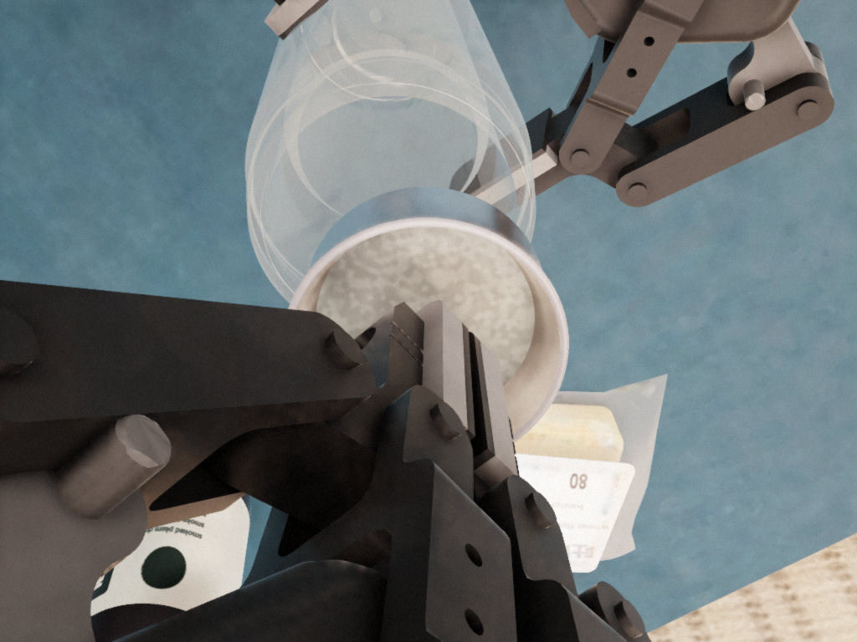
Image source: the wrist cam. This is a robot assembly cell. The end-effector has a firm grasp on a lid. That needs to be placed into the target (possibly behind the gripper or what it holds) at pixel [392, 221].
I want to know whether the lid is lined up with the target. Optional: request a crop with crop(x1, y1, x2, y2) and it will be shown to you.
crop(190, 0, 690, 500)
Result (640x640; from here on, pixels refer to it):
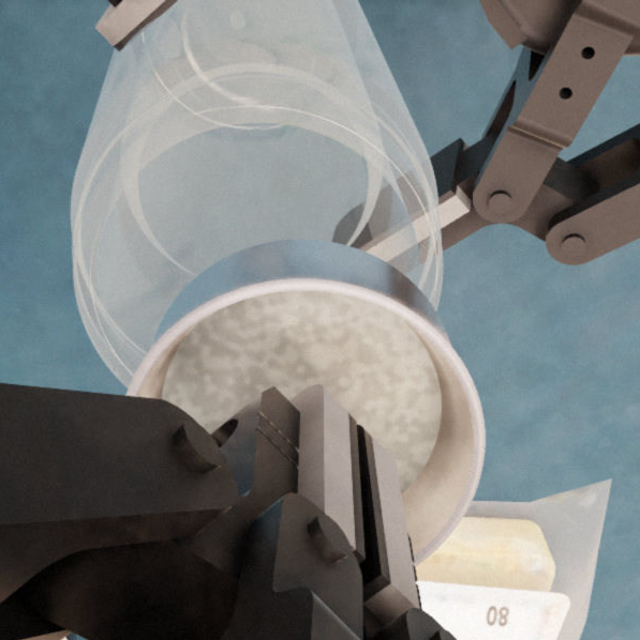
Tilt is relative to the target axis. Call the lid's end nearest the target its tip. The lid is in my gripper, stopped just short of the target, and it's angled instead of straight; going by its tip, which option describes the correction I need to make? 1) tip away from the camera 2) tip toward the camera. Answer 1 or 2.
2
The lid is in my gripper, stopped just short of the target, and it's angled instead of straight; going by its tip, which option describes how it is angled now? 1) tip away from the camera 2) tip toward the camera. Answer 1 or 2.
1
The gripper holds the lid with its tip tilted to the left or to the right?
The tip is tilted to the right.
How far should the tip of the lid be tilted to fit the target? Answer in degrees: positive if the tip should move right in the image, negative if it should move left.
-3.0°
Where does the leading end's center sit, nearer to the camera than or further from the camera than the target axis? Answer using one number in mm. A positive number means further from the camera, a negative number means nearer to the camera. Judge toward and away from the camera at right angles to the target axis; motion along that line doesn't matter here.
+9
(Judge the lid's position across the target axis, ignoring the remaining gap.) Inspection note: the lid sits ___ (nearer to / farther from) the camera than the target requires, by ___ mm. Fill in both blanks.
Farther from, 9 mm
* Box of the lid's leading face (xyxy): [147, 238, 454, 515]
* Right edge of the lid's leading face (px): [454, 372]
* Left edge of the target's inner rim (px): [96, 300]
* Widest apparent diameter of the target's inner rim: 325 px
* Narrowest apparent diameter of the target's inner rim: 295 px
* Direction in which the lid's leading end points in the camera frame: [-0.01, -0.45, 0.89]
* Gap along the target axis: 21 mm
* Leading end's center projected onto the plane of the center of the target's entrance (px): [293, 326]
